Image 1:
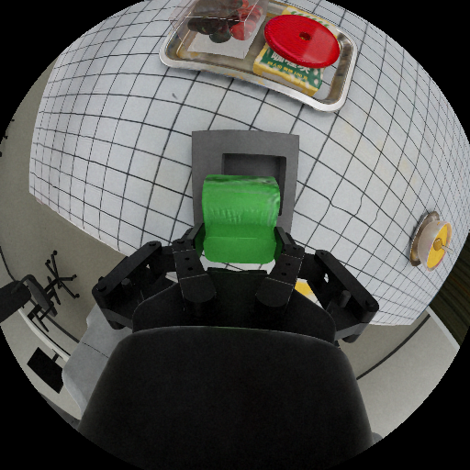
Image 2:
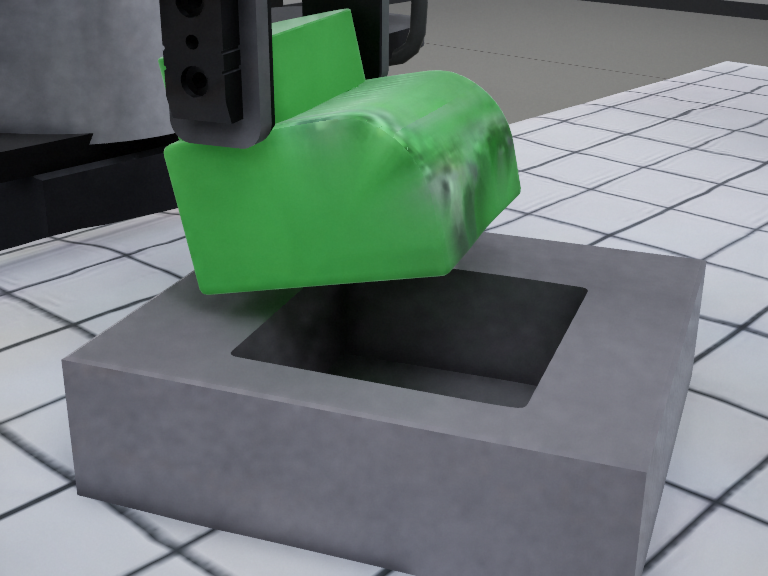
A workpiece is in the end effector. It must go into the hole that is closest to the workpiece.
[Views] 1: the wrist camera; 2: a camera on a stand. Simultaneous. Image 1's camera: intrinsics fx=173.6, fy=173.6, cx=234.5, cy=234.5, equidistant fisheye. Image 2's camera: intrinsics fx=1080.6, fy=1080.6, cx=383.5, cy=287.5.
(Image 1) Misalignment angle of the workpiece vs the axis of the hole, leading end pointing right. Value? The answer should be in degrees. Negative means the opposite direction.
0
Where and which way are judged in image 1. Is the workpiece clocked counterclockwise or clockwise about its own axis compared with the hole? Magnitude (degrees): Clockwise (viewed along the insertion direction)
0°
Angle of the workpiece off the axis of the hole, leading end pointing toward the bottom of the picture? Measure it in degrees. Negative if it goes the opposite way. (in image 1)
-13
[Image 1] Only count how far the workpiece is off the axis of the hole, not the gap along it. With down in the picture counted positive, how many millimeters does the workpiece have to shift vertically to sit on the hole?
-18.0 mm
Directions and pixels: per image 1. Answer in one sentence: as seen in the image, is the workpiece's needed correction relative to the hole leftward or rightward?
Its needed correction is rightward.
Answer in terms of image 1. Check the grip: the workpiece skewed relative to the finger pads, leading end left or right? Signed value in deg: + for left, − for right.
1
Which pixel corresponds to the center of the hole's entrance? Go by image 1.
(253, 185)
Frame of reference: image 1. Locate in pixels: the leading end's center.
(239, 204)
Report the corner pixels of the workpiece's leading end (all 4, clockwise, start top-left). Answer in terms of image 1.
(207, 173), (274, 176), (266, 230), (210, 228)
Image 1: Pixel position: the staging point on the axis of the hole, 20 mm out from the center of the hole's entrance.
(254, 188)
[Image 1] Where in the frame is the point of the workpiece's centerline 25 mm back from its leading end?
(239, 216)
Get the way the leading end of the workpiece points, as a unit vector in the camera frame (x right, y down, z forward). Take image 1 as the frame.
[0.04, -0.60, 0.80]
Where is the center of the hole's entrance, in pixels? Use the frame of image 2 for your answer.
(419, 318)
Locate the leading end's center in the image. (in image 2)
(368, 242)
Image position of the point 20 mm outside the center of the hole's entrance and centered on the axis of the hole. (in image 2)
(421, 239)
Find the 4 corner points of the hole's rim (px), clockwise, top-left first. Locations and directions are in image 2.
(222, 355), (343, 252), (589, 287), (524, 410)
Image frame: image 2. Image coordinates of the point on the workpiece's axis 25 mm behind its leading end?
(347, 145)
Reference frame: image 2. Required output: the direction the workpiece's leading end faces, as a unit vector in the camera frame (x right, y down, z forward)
[0.21, 0.93, 0.30]
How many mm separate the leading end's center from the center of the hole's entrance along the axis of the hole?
11.9 mm
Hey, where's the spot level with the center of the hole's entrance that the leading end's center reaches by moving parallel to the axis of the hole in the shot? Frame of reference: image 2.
(368, 286)
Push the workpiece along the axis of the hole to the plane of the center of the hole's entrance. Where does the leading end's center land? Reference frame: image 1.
(239, 201)
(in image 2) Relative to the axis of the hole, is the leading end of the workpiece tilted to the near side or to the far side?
Near side
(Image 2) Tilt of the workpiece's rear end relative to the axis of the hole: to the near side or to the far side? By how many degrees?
5° to the far side
